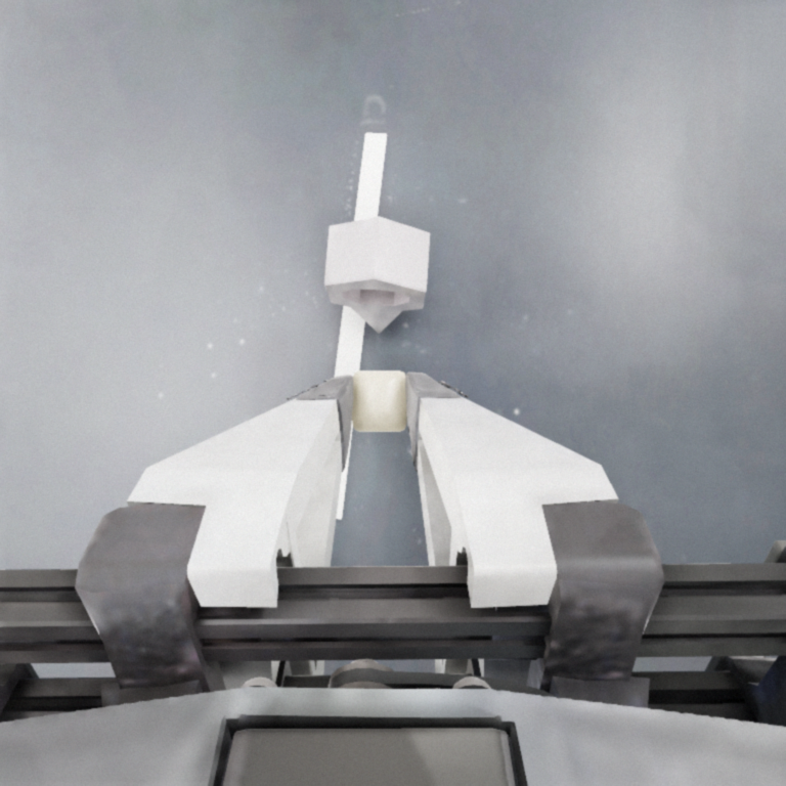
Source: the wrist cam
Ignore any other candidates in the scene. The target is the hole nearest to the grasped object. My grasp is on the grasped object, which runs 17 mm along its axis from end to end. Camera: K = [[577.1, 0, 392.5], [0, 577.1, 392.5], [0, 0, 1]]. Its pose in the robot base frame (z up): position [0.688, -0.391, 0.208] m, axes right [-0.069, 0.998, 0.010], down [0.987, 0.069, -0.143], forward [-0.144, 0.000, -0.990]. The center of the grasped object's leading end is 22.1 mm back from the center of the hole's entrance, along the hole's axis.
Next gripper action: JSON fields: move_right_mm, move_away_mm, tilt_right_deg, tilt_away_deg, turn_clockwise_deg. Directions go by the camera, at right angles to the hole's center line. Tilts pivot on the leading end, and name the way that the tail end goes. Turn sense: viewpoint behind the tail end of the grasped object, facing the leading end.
{"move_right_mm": -2.7, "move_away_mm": -0.2, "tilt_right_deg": -4, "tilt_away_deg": 3, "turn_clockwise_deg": 0}
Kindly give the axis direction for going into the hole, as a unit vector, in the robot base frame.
[-1.00, 0.00, 0.00]
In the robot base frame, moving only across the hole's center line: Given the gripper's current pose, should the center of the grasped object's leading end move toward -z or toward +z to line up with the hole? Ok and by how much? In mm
+z, 0.3 mm
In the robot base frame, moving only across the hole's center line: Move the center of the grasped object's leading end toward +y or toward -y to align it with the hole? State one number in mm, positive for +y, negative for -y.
-2.7
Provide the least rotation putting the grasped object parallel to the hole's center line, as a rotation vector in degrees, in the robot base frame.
[0, 3, -4]
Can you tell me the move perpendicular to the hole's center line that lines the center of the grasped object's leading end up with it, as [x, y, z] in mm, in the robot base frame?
[0.0, -2.7, 0.3]
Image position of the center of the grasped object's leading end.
(379, 372)
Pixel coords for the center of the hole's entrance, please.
(375, 297)
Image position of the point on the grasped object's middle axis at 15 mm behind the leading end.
(379, 423)
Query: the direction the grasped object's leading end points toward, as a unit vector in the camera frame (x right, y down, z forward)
[-0.01, -0.98, 0.20]
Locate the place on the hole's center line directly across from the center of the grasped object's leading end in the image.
(370, 371)
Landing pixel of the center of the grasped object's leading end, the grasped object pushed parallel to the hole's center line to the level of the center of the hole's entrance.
(384, 298)
